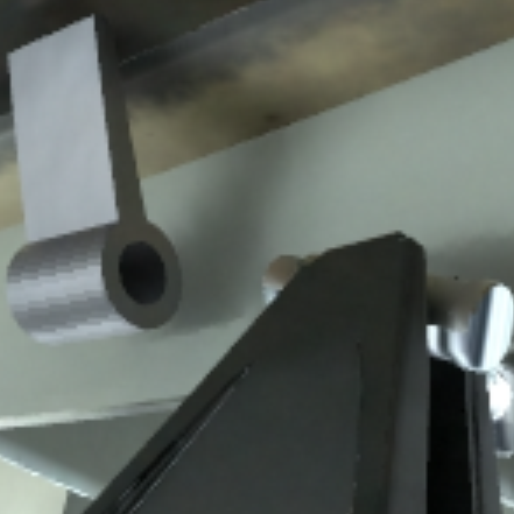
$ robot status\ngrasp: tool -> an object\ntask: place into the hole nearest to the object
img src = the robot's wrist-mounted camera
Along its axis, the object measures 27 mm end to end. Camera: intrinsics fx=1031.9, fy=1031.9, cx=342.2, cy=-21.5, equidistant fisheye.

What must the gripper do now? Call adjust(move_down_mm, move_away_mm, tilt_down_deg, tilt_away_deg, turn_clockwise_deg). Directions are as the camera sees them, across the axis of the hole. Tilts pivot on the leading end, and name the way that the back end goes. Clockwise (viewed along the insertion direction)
adjust(-4.3, 7.0, -18, 7, 0)
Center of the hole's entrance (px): (143, 273)
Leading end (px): (279, 282)
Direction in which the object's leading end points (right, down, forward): [-0.78, 0.02, 0.63]
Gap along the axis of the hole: 26.8 mm
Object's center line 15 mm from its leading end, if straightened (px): (395, 258)
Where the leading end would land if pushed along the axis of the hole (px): (112, 313)
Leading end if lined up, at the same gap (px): (306, 237)
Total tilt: 19 deg
